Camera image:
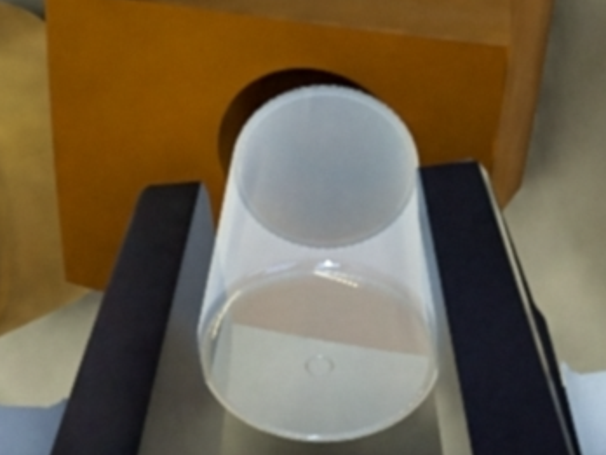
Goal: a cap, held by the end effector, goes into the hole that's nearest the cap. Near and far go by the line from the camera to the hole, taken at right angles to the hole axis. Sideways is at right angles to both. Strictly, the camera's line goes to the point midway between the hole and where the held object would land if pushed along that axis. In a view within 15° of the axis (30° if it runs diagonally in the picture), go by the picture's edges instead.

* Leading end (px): (325, 170)
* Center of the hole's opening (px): (310, 158)
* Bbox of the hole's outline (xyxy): [217, 68, 407, 239]
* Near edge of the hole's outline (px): (347, 78)
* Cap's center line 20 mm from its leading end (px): (322, 259)
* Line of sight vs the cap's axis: 28°
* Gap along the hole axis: 2 mm
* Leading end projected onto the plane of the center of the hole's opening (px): (329, 162)
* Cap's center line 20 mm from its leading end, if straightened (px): (285, 258)

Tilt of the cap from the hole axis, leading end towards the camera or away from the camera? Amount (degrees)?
5° away

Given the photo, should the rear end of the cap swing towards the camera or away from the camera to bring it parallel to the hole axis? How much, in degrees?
5° away

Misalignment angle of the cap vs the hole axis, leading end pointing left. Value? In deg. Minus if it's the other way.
10

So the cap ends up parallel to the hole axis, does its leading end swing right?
Yes
